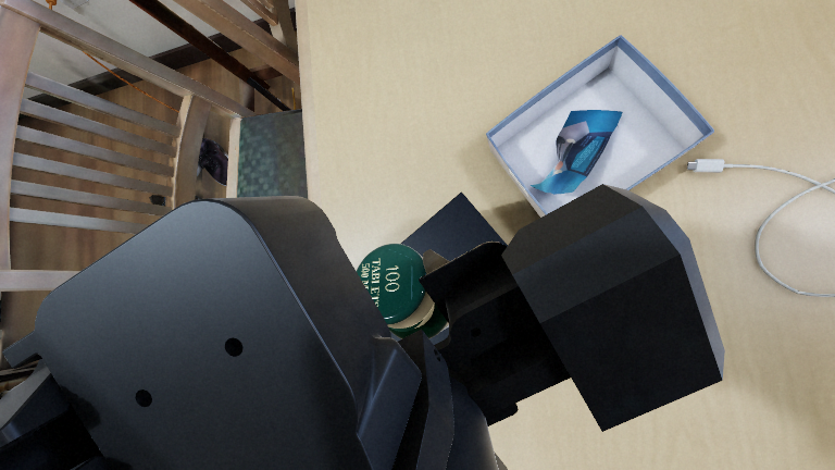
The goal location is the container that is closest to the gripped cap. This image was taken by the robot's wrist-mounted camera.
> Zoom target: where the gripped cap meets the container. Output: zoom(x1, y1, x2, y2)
zoom(320, 200, 500, 380)
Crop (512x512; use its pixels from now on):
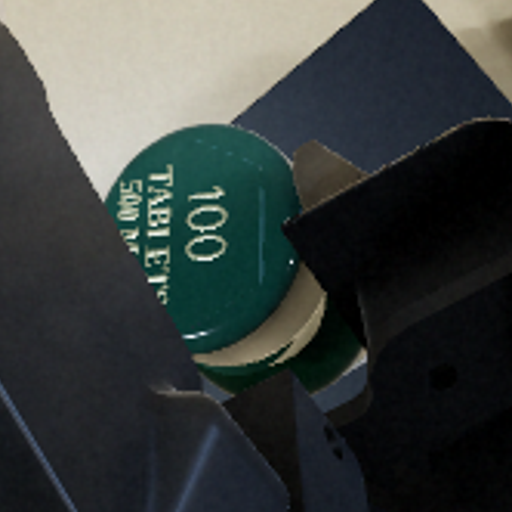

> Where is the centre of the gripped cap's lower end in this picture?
(234, 255)

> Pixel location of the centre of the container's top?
(233, 300)

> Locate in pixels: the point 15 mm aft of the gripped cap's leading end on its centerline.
(198, 236)

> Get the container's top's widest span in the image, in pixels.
150 px

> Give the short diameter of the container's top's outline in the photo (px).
139 px

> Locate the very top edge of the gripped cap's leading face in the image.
(230, 153)

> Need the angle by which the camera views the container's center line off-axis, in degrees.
18°

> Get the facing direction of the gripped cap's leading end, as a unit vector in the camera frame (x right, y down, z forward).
[0.37, 0.34, 0.86]

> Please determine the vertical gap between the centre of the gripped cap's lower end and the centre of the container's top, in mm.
31.2 mm

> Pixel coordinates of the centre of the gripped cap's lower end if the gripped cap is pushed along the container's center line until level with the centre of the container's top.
(280, 251)

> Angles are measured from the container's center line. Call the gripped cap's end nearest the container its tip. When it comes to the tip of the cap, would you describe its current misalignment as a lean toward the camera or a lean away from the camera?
Toward

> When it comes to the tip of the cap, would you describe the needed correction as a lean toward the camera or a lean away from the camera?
Away

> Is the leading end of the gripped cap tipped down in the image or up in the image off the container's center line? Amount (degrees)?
down, 15°

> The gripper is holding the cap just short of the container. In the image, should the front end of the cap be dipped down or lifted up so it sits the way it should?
up

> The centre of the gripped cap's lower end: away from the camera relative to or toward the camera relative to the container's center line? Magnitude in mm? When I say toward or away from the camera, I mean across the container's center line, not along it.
toward, 11.7 mm
